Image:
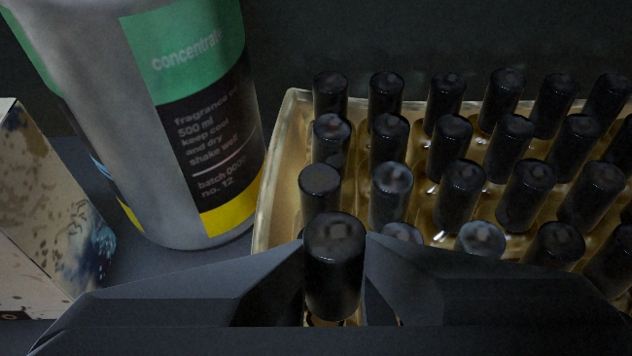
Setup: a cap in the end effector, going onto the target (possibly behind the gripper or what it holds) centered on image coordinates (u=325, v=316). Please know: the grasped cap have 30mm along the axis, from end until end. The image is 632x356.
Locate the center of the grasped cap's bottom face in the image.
[333, 297]
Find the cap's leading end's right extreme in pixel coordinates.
[360, 296]
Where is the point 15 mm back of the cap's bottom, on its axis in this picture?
[334, 267]
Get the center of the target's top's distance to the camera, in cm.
14.1 cm
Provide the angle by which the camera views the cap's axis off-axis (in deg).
29.9
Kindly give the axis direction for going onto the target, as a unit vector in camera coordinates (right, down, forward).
[-0.04, 0.65, 0.76]
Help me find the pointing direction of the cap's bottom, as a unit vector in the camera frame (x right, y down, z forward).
[-0.06, 0.72, 0.69]
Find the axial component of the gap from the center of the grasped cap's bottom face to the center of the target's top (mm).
7
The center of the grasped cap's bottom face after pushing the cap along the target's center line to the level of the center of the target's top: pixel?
[333, 307]
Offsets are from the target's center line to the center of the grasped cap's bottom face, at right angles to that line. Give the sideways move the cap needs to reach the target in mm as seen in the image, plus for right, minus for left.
-2 mm
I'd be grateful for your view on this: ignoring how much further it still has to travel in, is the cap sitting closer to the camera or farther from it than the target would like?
farther
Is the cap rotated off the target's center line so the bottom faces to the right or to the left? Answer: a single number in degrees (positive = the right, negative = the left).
-1.7
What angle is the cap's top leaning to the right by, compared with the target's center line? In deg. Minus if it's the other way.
1.7
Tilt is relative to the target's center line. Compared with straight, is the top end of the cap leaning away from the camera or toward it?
Away
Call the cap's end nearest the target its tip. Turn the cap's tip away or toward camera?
away
